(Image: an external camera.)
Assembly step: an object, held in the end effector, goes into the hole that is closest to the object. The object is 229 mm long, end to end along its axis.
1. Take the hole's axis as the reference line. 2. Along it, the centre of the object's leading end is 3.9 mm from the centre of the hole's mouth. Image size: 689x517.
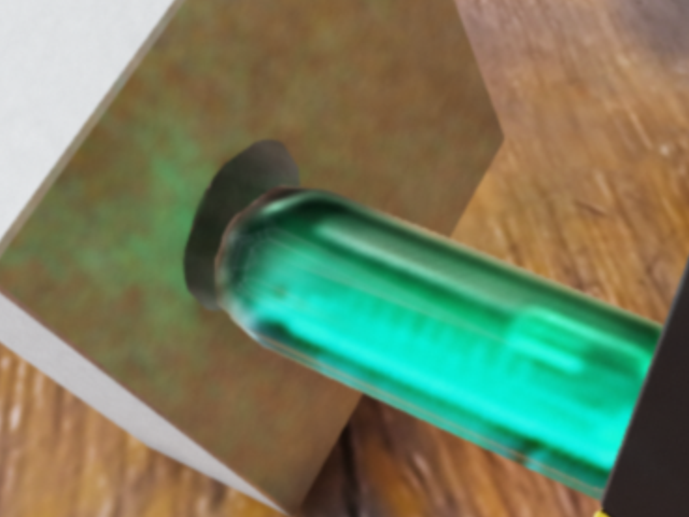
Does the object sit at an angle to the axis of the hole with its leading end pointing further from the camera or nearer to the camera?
Nearer
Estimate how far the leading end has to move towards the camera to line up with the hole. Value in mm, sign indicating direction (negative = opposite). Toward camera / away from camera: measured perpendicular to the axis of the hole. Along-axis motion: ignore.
-5.8
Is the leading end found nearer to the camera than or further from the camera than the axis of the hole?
Nearer
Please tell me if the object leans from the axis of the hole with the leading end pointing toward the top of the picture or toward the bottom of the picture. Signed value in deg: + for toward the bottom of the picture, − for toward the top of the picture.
-1
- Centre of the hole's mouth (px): x=245, y=225
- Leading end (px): x=240, y=242
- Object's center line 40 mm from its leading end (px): x=556, y=380
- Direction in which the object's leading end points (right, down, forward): [-0.89, -0.33, 0.31]
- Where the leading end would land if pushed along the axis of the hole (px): x=212, y=231
